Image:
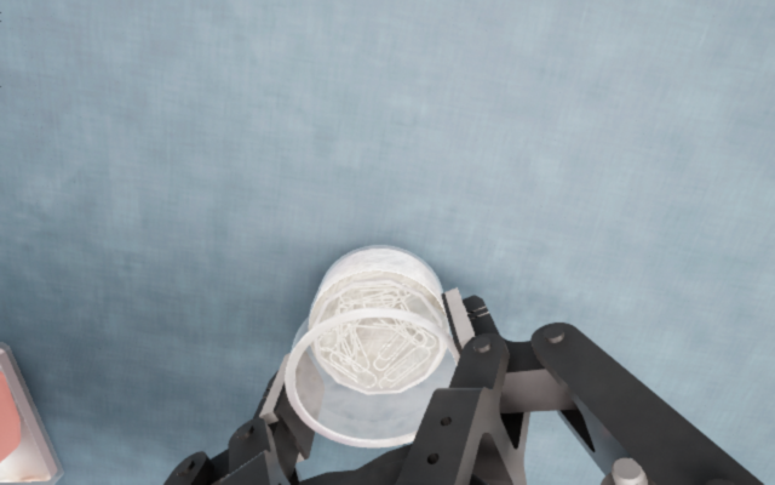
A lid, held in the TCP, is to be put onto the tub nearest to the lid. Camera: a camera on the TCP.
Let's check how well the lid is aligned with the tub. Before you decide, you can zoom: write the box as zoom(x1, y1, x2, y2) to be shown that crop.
zoom(280, 210, 530, 460)
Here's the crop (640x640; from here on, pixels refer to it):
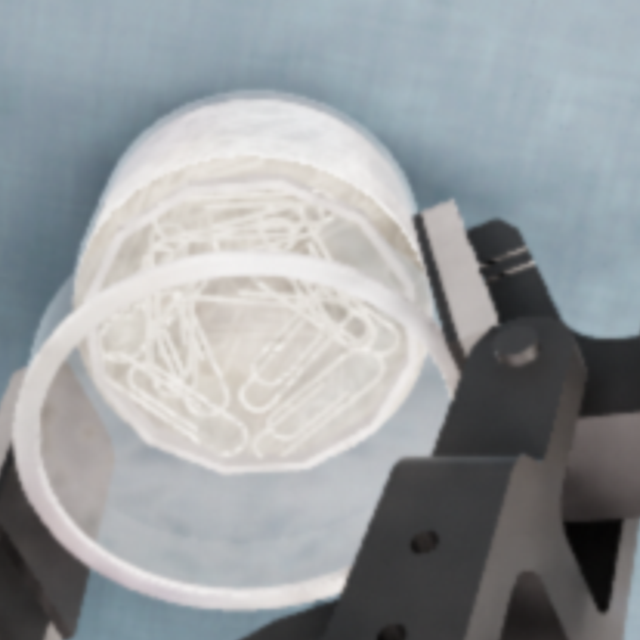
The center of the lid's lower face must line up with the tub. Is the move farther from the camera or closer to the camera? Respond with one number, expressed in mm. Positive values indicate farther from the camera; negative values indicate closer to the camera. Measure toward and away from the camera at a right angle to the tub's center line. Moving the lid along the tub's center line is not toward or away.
3.3
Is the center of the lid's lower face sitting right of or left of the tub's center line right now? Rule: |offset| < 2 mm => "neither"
neither
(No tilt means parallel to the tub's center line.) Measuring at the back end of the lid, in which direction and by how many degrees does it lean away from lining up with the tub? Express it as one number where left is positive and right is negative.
-4°
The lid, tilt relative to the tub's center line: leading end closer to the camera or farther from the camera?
Closer
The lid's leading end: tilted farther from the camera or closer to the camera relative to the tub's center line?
Closer
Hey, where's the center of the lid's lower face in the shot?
[246, 387]
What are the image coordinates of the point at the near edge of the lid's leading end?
[263, 202]
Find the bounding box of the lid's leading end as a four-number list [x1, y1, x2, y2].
[30, 202, 459, 542]
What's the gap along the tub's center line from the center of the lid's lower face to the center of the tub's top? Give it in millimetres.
18.4 mm
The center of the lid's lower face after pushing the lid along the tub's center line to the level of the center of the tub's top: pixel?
[252, 317]
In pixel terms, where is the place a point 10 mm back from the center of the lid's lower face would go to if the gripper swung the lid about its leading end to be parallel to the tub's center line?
[243, 432]
